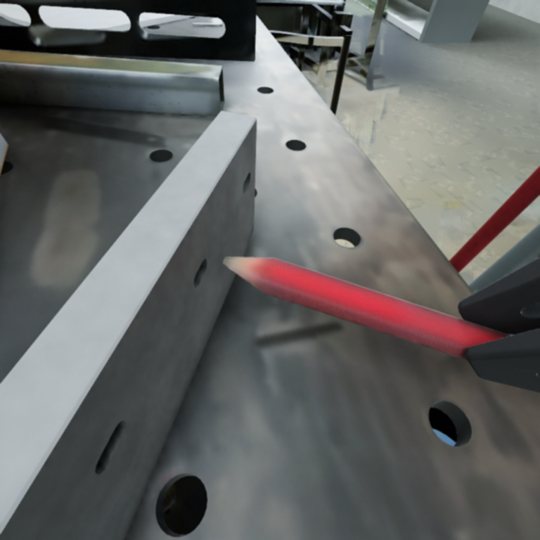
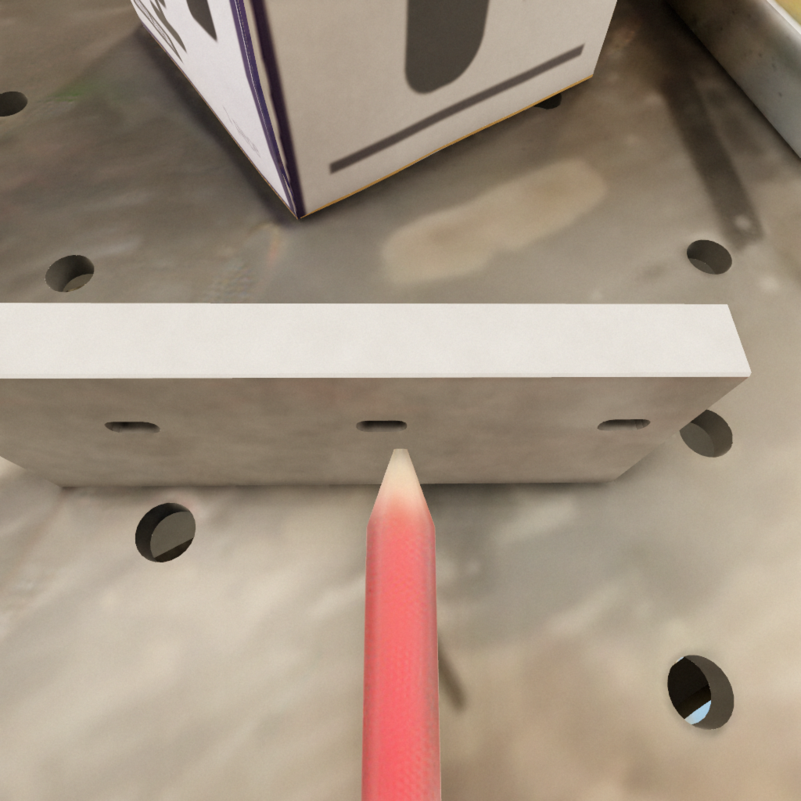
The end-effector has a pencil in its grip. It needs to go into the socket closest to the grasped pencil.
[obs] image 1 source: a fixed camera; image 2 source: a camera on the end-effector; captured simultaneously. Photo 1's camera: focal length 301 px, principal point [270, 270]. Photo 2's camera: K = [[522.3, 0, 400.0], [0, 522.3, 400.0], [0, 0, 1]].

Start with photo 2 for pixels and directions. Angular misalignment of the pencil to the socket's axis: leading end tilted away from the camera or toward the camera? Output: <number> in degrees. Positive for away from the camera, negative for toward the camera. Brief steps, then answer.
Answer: If it were straight, the pencil would be seen about 69° from end-on
It's seen about 76° from end-on
Its rear end leans 76 - 69 = 7° away from the camera, so its leading end points toward the camera
Answer: -7

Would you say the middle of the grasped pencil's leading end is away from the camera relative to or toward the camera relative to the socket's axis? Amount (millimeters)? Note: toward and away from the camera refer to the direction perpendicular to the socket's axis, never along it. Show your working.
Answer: Photo 2: leading end at [400, 449], socket at [381, 426]
Photo 1: leading end at [223, 260], socket at [200, 273]
Let g be the gap along the axis, d the offset away from photo 2's camera, and s the offset to the right in photo 2
s ≈ 3.8 mm
In photo 2 it looks 4.6 mm out along the axis: 0.92 g + 0.39 d - 0.01 s = 4.6
In photo 1 it looks -5.8 mm across the axis (down is positive): 0.55 d - 0.83 s = -5.8
Solving: g = 7.1 mm, d = -4.8 mm
Answer: Toward, 4.8 mm

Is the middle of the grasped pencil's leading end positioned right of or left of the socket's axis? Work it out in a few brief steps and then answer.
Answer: Leading end at [400, 449], socket at [381, 426]
Gap along the axis ≈ 7.0 mm
Pushed straight in, it lands at [399, 417]
Its miss has a component of 18.4 px right
Scale that way ≈ 4.85 px/mm
Offset = 18.4 / 4.85 = 3.8 mm
Answer: Right

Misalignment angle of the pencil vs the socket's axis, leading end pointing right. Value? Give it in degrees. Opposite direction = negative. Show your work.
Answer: Leading end at [400, 449]
50 mm back along its center line: [401, 745]
If it were straight, that would be at [405, 753]
The difference has a component of 3.8 px left
At about 6.26 px/mm, that's 3.8 / 6.26 = 0.6 mm
Its rear end leans asin(0.6 / 50) = 1° that way, so its leading end points right
Answer: +1
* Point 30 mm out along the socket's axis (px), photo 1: [289, 295]
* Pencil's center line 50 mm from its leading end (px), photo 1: [372, 309]
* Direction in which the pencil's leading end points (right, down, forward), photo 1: [-0.95, -0.31, 0.02]
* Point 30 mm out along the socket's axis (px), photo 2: [381, 575]
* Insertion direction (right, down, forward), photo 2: [-0.02, -0.90, 0.44]
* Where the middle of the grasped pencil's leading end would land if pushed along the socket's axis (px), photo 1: [203, 255]

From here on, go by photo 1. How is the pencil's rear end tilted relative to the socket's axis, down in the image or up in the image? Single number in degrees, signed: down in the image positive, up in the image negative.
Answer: +4

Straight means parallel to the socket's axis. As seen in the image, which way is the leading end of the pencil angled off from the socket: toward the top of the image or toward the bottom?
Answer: top
